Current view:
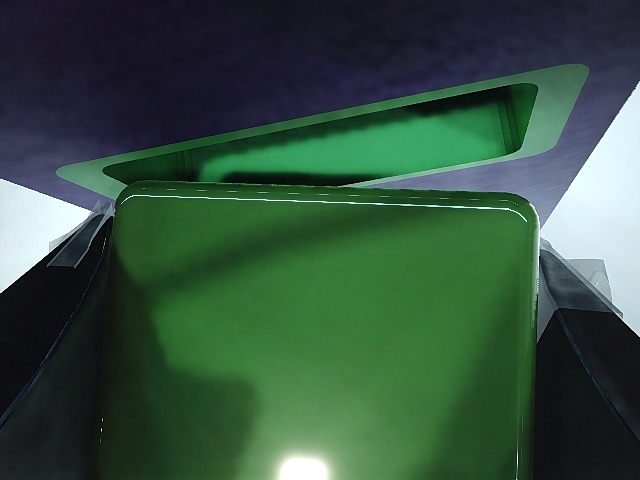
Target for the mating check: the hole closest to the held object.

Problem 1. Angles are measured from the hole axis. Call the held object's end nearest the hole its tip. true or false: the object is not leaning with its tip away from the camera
true
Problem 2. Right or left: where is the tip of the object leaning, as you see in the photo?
right
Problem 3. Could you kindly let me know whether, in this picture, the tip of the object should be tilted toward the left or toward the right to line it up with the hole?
The tip should be tilted toward the left.
